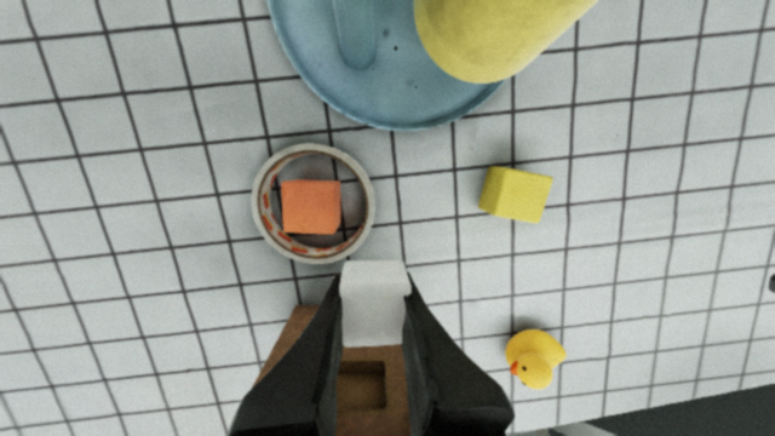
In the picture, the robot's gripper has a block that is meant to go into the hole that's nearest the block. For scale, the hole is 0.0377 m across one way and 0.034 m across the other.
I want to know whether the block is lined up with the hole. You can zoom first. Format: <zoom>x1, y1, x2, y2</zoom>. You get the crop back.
<zoom>210, 196, 450, 436</zoom>
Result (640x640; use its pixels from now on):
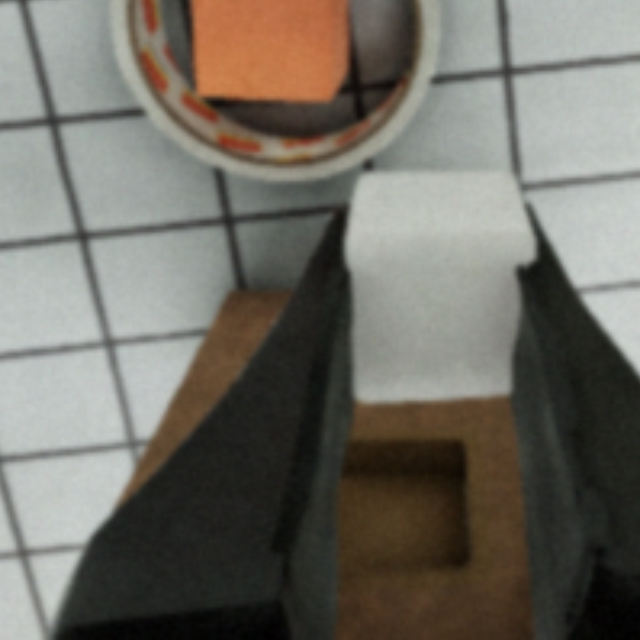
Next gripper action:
Tilt the block's rear end 4° away from the camera, pivoting on its leading end. Move the block 12.2 mm left and 5.9 mm away from the camera. Then guide it straight in.
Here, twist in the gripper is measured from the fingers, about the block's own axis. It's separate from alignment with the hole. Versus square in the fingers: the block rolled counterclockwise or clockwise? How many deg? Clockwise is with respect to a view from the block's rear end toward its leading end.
1° counterclockwise
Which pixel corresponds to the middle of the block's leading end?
(439, 351)
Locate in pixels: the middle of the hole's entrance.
(380, 498)
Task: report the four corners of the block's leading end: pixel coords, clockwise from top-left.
(365, 310), (510, 305), (528, 401), (352, 409)
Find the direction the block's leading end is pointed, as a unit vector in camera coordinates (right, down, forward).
[-0.01, 0.96, 0.28]
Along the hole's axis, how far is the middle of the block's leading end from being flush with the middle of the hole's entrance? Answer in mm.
38.9 mm
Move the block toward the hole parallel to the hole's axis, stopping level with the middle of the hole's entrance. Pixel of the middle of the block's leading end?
(438, 518)
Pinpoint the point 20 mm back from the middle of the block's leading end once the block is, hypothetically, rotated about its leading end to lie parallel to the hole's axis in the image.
(439, 257)
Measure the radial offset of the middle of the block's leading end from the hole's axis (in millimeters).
13.5
